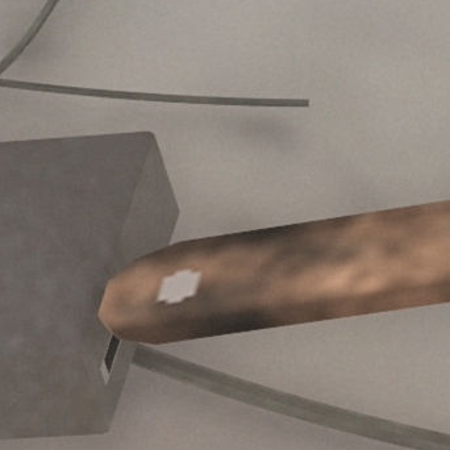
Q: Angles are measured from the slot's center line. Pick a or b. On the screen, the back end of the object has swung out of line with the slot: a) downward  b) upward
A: b

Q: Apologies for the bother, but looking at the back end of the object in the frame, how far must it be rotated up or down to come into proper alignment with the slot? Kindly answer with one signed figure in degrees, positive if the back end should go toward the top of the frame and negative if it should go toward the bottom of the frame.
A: -4°

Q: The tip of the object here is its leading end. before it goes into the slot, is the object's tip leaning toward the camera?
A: no

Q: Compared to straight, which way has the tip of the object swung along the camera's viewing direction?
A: Away from the camera

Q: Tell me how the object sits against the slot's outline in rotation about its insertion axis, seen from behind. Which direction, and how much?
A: Counterclockwise, 2 degrees

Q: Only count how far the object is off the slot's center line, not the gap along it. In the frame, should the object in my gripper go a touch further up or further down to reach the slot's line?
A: down

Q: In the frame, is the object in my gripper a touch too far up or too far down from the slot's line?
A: up

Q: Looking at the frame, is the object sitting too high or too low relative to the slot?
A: Too high

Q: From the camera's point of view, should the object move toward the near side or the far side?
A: Toward the far side.

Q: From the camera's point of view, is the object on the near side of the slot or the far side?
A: The near side.
